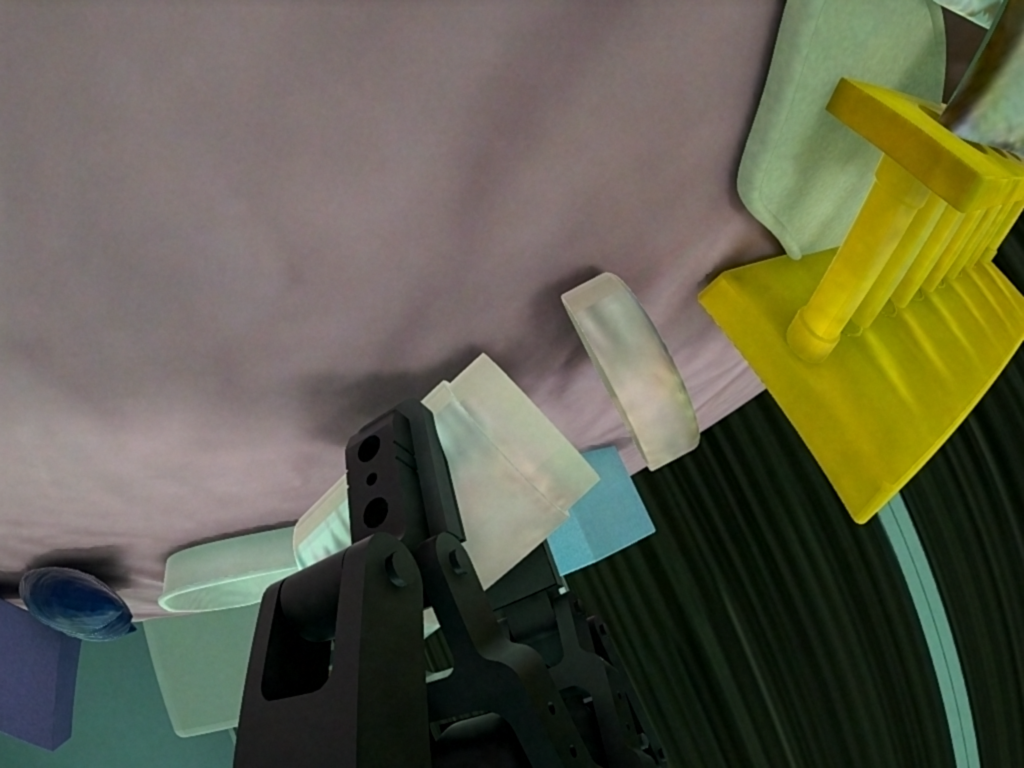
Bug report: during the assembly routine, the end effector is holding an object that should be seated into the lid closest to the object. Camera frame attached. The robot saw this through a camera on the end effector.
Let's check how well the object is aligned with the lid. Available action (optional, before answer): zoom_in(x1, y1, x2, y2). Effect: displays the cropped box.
zoom_in(370, 280, 660, 570)
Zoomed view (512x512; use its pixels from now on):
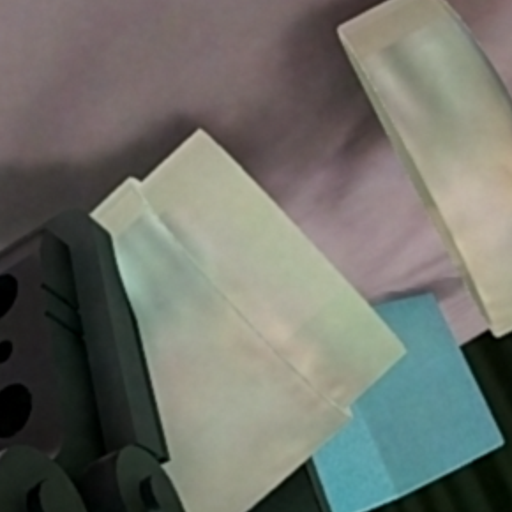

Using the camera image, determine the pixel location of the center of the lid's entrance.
(417,182)

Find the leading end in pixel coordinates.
(302,240)

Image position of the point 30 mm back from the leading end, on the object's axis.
(160,371)

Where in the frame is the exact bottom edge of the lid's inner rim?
(489,327)

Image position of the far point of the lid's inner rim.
(413,184)

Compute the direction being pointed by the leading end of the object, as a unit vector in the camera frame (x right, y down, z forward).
[0.73, -0.68, 0.03]

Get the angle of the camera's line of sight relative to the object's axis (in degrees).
88°

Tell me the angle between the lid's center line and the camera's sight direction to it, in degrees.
88°

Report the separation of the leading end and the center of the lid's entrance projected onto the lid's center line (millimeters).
19.4 mm

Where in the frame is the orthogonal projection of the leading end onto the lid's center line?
(298,243)

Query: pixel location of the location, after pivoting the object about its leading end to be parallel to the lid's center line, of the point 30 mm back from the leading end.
(136,323)

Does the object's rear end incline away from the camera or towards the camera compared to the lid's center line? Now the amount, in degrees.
Towards, 9°

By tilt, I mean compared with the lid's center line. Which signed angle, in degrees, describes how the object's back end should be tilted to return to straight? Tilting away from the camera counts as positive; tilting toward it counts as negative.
+9°

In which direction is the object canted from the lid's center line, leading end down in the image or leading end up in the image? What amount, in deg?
Up, 16°

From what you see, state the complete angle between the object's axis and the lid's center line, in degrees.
18°
